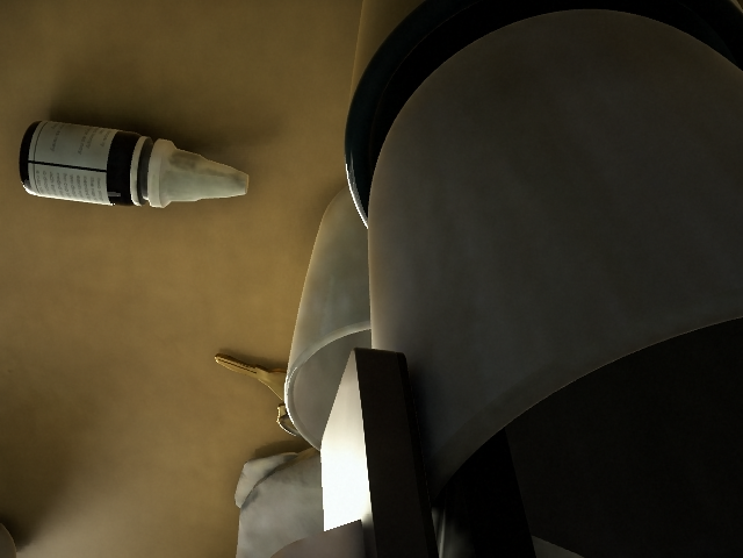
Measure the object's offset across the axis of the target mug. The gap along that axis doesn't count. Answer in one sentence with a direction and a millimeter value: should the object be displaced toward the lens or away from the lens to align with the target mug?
It should be displaced 6.2 mm away from the lens.

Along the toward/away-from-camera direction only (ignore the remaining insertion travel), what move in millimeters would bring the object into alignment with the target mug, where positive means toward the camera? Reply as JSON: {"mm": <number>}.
{"mm": -6.2}

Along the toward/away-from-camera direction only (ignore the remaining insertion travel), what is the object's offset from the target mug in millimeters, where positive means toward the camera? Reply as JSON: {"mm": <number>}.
{"mm": 6.2}

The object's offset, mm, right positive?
-1.0 mm

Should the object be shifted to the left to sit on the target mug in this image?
No

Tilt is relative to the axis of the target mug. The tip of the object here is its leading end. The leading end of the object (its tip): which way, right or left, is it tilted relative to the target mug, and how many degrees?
Left, 9°

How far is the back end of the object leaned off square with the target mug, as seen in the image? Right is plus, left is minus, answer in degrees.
9°
